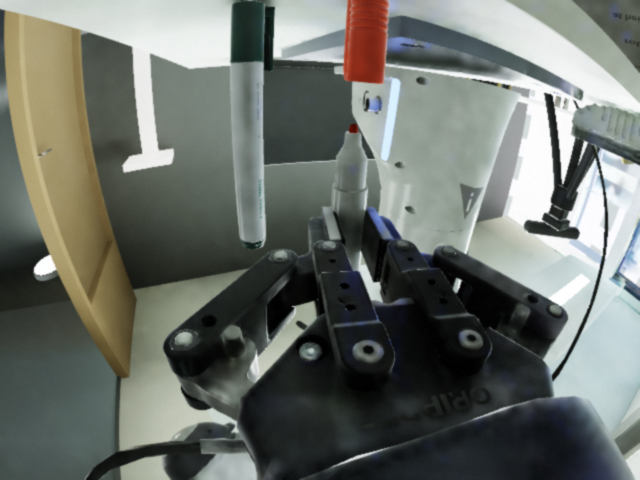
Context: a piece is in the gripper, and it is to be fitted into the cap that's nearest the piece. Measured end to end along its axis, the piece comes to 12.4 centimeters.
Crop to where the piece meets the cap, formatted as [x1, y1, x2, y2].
[280, 60, 440, 220]
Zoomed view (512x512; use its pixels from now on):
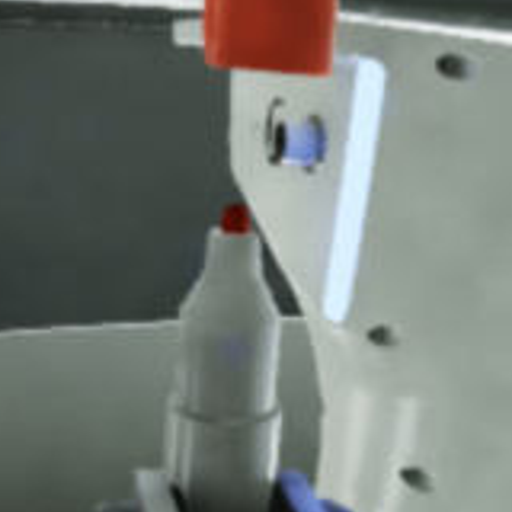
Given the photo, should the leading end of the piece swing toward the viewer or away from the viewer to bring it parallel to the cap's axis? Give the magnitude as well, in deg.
away, 2°
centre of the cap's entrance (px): (270, 70)
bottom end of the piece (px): (236, 204)
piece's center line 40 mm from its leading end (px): (220, 461)
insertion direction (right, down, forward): [0.03, -0.86, -0.51]
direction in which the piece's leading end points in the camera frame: [0.02, -0.85, -0.53]
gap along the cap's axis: 19.2 mm
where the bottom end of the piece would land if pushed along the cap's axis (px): (244, 69)
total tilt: 2°
